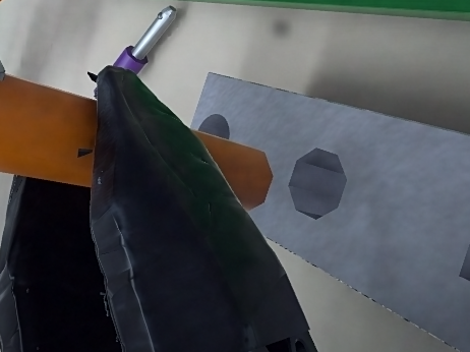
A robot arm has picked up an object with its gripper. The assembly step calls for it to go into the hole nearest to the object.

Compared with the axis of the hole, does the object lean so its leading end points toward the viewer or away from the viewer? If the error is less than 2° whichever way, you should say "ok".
away
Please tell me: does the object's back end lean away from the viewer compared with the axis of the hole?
no
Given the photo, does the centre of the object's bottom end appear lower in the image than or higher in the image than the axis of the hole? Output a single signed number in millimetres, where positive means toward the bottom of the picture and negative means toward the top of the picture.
3.4
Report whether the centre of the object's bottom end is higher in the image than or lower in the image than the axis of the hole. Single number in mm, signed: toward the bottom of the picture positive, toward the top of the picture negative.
3.4
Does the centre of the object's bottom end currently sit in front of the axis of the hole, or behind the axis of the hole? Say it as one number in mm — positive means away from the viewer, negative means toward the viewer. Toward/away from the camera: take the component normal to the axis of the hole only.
-2.0
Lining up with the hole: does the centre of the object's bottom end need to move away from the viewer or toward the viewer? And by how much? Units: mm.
away, 2.0 mm
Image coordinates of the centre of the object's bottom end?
(245, 178)
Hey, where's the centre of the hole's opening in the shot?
(316, 182)
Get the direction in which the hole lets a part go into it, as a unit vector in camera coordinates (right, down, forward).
[0.81, 0.27, 0.53]
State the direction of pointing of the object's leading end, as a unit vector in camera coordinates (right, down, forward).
[0.73, 0.25, 0.64]
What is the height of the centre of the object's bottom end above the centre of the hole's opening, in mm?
26.8 mm
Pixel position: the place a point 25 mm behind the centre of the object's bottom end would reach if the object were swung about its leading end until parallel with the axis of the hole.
(160, 157)
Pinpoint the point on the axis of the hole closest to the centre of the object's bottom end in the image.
(243, 163)
